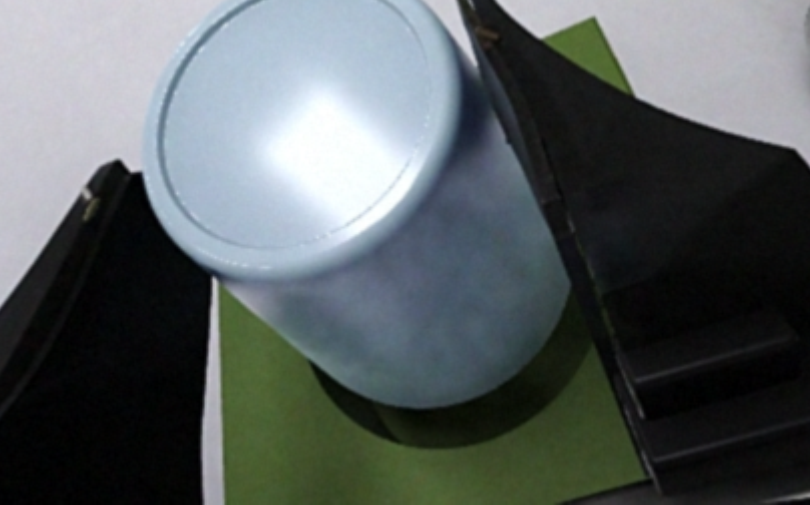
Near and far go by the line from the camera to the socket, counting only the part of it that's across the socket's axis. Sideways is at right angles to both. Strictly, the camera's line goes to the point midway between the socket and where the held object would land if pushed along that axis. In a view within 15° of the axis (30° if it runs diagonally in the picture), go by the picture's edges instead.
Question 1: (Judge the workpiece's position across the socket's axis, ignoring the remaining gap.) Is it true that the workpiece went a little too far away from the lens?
Yes

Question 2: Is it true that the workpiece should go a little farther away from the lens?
No

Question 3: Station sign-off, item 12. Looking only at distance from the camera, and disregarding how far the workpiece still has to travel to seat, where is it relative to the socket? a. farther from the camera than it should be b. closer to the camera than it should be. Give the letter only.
a

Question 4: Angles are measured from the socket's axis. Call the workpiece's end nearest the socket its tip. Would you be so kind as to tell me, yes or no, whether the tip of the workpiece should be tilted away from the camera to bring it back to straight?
No

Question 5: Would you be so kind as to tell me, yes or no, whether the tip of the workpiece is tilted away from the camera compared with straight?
Yes

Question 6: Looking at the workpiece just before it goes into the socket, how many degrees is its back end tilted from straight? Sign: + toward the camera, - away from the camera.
+11°
